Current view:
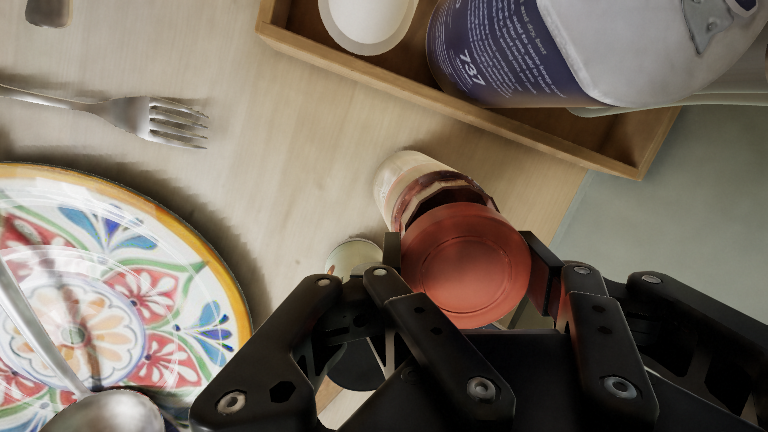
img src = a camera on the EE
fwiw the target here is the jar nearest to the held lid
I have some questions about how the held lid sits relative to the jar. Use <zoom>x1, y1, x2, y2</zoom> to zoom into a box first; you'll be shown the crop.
<zoom>350, 100, 580, 330</zoom>
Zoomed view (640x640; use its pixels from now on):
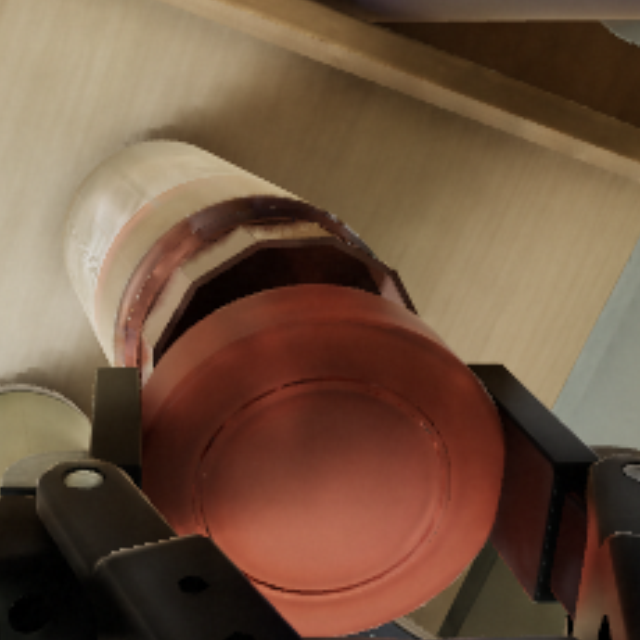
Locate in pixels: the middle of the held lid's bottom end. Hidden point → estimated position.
[300, 443]
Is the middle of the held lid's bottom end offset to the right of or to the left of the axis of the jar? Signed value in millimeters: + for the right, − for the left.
-1.8
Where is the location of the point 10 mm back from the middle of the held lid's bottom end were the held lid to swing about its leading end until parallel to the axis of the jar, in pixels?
[322, 471]
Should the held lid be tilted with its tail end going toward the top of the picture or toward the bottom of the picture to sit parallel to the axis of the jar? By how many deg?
5° up
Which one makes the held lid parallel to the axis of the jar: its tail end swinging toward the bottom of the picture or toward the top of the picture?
up
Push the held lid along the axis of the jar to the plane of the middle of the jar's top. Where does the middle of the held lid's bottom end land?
[278, 416]
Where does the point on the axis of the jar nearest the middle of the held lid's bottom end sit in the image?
[314, 399]
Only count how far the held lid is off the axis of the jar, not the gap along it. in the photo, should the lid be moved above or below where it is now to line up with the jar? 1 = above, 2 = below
1
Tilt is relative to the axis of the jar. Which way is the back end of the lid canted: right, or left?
It's canted left.
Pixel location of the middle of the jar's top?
[291, 375]
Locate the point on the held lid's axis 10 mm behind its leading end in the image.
[313, 476]
